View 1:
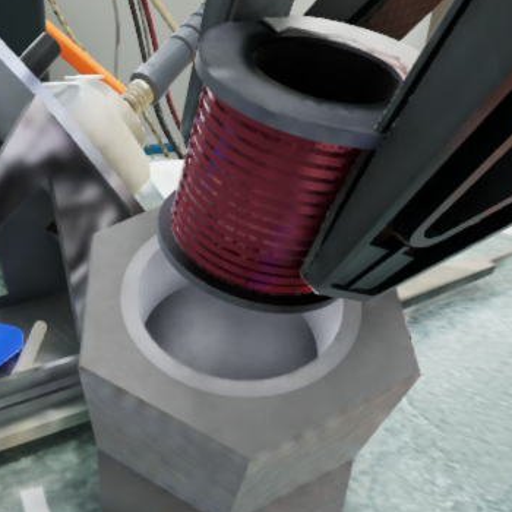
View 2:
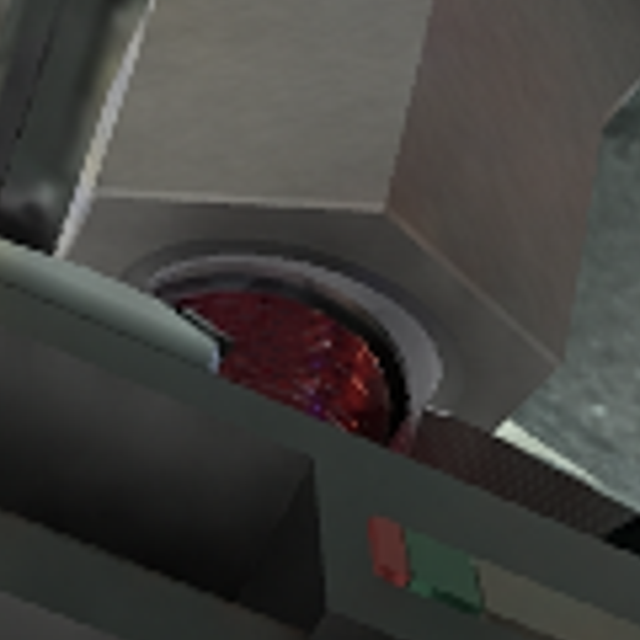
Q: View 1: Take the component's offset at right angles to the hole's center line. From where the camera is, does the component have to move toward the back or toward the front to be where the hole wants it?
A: front

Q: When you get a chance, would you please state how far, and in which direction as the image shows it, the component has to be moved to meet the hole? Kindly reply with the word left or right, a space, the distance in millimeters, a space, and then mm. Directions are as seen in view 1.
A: left 1.1 mm

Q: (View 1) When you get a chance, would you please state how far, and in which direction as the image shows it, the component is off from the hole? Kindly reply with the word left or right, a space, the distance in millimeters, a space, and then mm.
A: right 1.1 mm

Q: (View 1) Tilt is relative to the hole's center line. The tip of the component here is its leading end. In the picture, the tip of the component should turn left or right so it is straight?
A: right

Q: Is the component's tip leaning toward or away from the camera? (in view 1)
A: It's leaning toward the camera.
